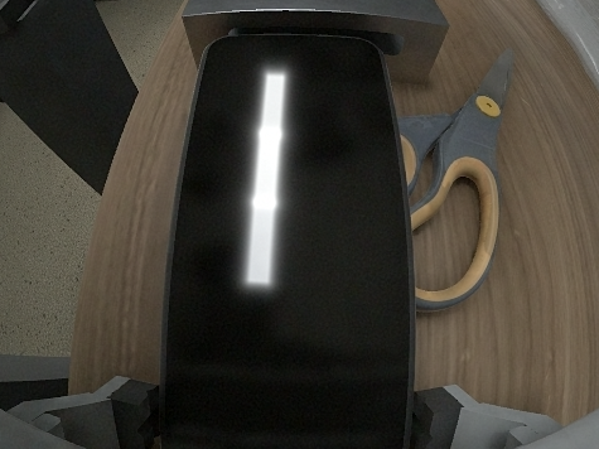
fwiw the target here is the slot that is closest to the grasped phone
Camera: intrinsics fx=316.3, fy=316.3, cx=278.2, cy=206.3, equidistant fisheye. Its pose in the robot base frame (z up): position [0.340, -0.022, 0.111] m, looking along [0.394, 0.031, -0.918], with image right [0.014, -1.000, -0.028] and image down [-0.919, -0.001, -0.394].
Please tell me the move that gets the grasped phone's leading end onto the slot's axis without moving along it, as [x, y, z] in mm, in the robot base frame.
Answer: [-0.2, -10.6, -2.2]

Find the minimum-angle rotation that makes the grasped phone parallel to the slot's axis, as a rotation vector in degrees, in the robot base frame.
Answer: [0, 5, 0]

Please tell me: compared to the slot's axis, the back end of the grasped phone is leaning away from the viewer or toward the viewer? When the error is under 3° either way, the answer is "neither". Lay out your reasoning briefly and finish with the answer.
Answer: Leading end at x=293, y=38
50 mm back along its center line: x=293, y=134
If it were straight, that would be at x=293, y=127
The difference has a component of 7.0 px away from the viewer
At about 1.76 px/mm, that's 7.0 / 1.76 = 4.0 mm
Its back end leans asin(4.0 / 50) = 5° that way, so its leading end points toward the viewer
So: Away

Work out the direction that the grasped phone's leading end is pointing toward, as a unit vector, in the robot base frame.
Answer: [1.00, -0.02, 0.08]

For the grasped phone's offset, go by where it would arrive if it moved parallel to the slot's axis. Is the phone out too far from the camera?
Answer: No

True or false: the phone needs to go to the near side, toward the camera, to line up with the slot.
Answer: False

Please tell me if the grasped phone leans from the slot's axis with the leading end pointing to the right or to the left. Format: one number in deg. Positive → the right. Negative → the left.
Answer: 0

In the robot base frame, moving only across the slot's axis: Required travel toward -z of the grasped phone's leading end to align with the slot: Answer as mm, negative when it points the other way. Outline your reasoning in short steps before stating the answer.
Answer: Move to the right ≈ 10.4 mm, along [-0.02, -1.00, 0.07]
Move away from the viewer ≈ 2.9 mm, along [0.00, -0.07, -1.00]
z: 10.4 × 0.07 + 2.9 × -1.0 = -2.2 mm
So: 2.2
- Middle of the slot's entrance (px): x=317, y=39
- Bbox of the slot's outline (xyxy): [229, 26, 403, 54]
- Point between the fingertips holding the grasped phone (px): x=285, y=414
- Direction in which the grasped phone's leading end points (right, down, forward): [0.03, -0.95, 0.32]
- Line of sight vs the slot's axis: 36°
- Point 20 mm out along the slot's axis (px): x=320, y=67
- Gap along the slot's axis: 3.4 mm
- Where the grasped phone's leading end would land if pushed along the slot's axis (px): x=293, y=34
